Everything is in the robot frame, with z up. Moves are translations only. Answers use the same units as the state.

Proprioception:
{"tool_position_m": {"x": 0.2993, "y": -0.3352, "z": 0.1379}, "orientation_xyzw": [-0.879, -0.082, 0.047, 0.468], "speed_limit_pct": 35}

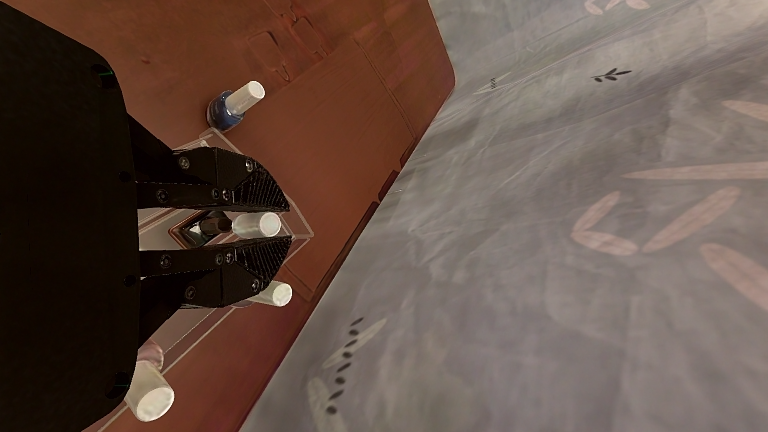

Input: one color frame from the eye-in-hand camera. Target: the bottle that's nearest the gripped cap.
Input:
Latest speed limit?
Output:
35%

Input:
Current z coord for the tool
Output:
0.1379 m

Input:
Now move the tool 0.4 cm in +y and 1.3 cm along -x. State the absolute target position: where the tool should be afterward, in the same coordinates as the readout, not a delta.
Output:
{"x": 0.2863, "y": -0.3312, "z": 0.1379}
